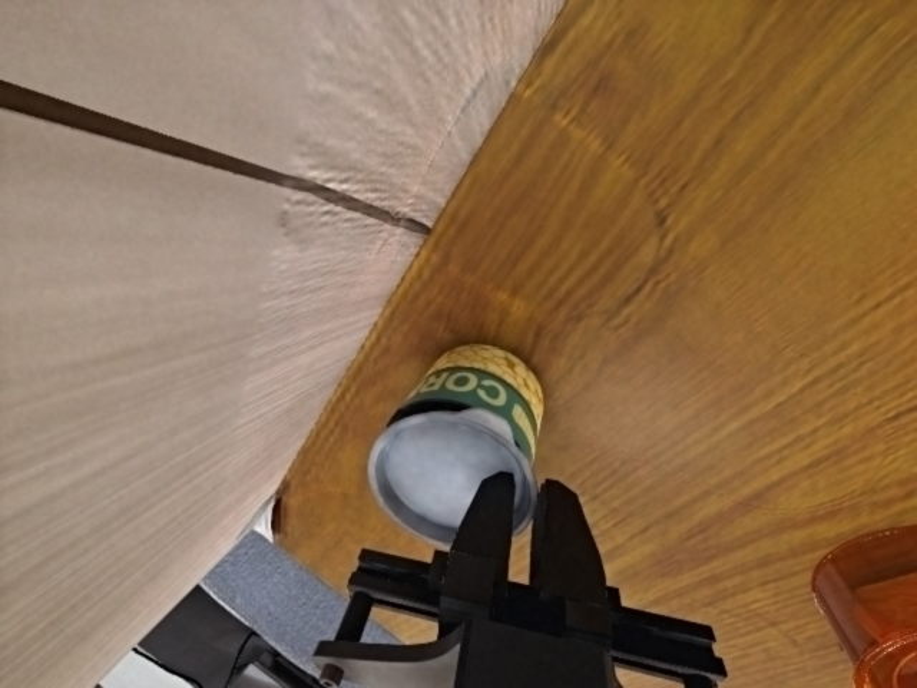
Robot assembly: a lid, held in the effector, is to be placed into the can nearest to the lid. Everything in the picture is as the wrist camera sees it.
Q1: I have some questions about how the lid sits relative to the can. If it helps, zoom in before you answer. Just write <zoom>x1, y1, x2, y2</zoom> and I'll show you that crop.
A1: <zoom>360, 280, 630, 550</zoom>
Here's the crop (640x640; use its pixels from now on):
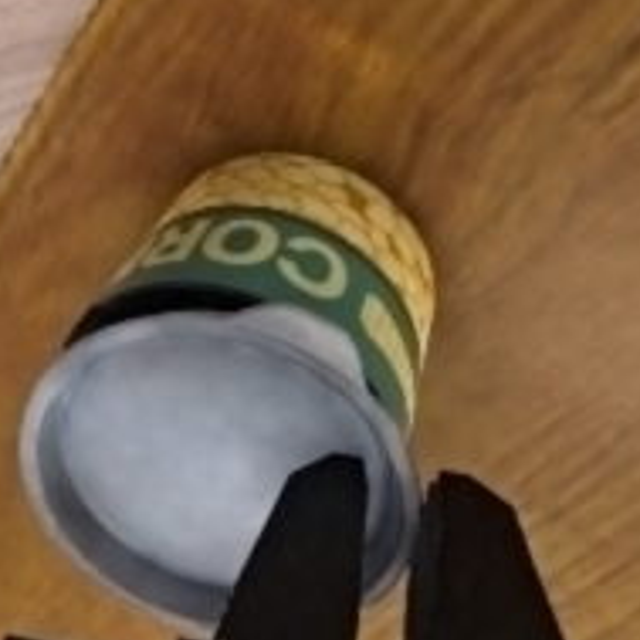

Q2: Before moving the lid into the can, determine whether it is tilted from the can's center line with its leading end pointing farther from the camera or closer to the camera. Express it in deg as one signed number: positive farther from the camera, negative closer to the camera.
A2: 3

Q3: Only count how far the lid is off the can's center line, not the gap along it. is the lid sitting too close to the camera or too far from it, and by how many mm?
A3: too close to the camera, 3 mm

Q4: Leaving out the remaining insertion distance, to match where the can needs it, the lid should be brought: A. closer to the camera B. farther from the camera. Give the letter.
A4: B

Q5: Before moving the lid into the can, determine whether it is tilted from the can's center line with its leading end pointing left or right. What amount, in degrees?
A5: Left, 5°
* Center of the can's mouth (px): (218, 437)
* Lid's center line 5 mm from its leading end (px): (216, 477)
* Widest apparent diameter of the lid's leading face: 350 px
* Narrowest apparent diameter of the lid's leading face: 263 px
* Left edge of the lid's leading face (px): (63, 388)
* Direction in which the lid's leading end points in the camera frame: [0.20, -0.39, 0.90]
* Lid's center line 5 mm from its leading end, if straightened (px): (212, 477)
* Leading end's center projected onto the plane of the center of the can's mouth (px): (233, 431)
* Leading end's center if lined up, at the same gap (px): (206, 462)
